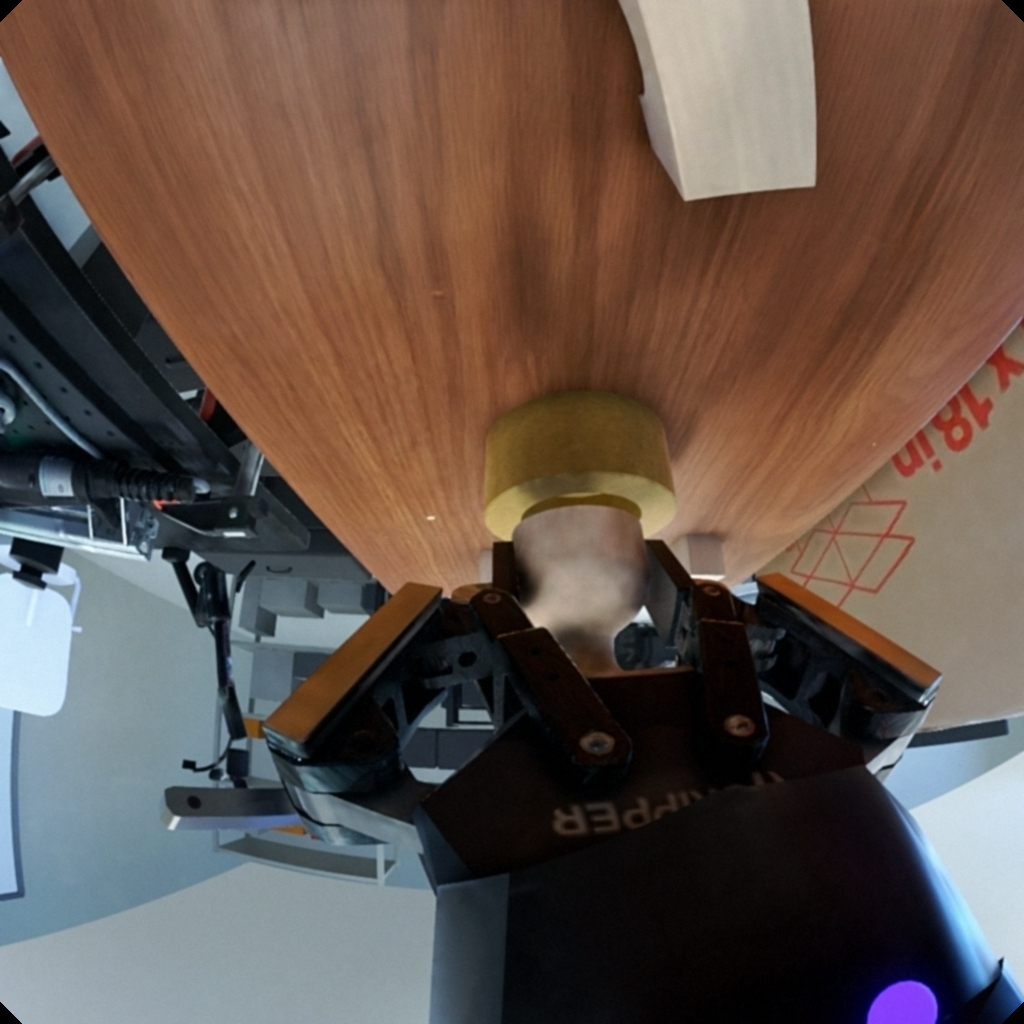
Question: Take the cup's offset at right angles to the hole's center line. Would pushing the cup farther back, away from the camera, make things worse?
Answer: No
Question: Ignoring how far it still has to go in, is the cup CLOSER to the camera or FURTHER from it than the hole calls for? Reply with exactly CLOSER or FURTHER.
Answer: CLOSER
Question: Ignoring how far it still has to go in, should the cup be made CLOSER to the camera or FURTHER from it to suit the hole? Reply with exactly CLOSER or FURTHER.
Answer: FURTHER
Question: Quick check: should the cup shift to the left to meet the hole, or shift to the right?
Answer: It should shift to the right.
